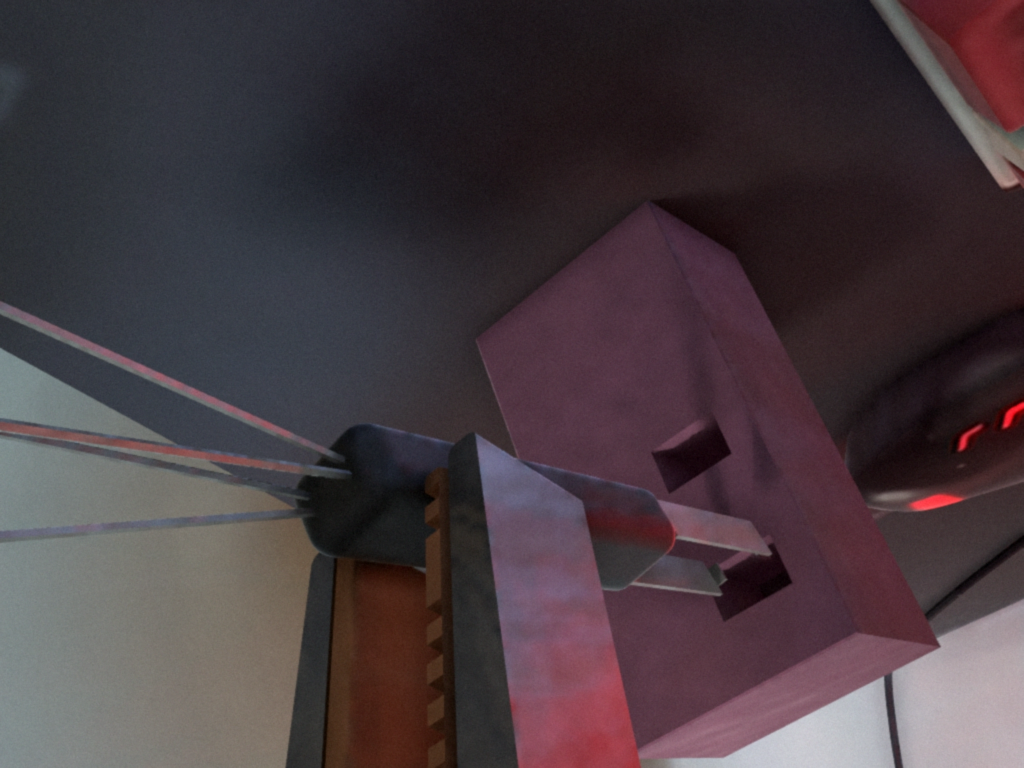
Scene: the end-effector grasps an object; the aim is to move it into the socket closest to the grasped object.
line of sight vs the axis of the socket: 29 degrees
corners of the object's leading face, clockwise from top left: (701, 563), (752, 521), (773, 554), (721, 596)
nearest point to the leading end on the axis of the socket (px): (732, 575)

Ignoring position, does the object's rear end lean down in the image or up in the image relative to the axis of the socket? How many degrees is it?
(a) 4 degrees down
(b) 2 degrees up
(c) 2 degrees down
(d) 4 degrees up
c
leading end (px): (736, 559)

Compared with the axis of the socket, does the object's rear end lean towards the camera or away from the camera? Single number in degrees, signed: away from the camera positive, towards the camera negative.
-1

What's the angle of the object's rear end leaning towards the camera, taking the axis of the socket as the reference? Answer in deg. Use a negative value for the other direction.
1
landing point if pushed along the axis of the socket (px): (751, 562)
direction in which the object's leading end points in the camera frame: [0.63, 0.20, 0.75]

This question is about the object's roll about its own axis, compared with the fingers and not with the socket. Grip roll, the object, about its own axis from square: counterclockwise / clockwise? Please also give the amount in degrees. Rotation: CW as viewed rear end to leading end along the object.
counterclockwise, 7 degrees
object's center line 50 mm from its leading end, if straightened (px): (527, 509)
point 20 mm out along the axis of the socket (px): (676, 563)
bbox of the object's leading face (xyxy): [701, 521, 773, 596]
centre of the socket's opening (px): (746, 578)
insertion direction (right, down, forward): [0.64, 0.23, 0.74]

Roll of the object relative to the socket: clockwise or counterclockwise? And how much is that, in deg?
counterclockwise, 8 degrees

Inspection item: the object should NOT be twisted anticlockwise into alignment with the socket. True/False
True
